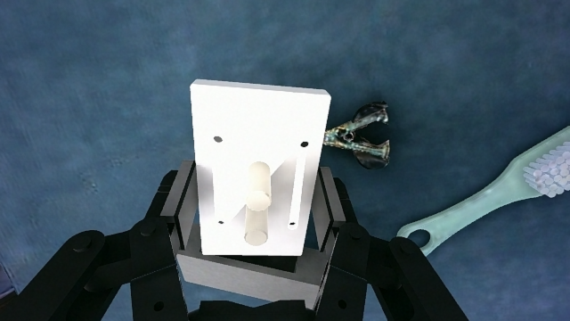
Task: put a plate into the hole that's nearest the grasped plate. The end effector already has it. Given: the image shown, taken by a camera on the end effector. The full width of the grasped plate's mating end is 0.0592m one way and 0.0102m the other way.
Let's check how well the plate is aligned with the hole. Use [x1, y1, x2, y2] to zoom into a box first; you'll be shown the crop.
[160, 60, 410, 310]
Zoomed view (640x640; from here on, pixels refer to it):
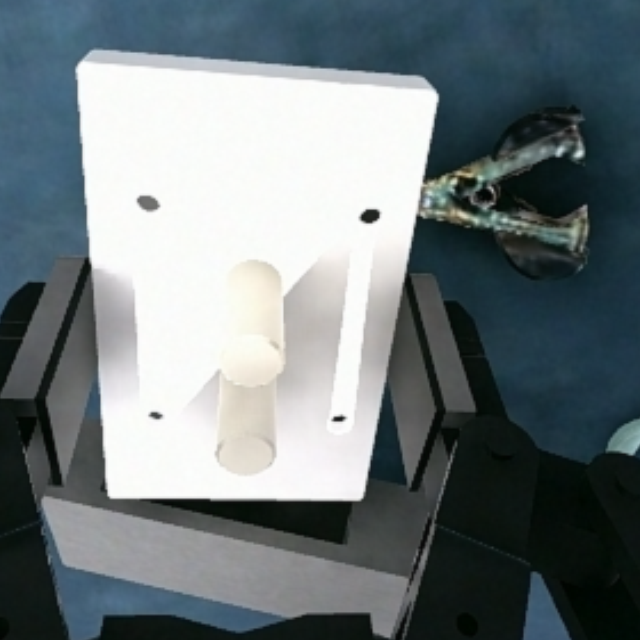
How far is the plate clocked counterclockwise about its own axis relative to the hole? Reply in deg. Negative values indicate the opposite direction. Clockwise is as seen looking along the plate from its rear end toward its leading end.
13
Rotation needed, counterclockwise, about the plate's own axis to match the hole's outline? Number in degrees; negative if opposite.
-13
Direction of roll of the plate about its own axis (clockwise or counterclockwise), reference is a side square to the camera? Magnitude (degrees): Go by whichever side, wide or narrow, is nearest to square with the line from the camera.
counterclockwise, 1 degree
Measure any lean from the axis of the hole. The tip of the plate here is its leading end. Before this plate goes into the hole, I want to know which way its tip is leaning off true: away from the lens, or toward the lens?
Toward the lens
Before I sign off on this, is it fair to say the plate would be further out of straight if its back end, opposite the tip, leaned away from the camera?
Yes
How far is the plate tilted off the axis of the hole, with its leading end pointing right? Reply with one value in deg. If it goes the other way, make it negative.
-1
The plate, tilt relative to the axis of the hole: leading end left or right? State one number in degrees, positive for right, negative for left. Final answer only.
-1
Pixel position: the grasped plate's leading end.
[238, 483]
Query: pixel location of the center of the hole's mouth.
[228, 495]
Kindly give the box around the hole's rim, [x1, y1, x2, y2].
[98, 448, 354, 546]
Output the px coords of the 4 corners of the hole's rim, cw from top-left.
[118, 448], [354, 499], [347, 546], [98, 490]
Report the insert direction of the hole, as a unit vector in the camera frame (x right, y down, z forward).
[-0.10, 0.74, 0.66]
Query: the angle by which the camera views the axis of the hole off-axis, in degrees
29 degrees
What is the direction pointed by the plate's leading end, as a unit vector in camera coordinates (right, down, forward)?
[-0.10, 0.87, 0.48]
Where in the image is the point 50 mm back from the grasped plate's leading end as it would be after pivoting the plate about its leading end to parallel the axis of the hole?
[243, 346]
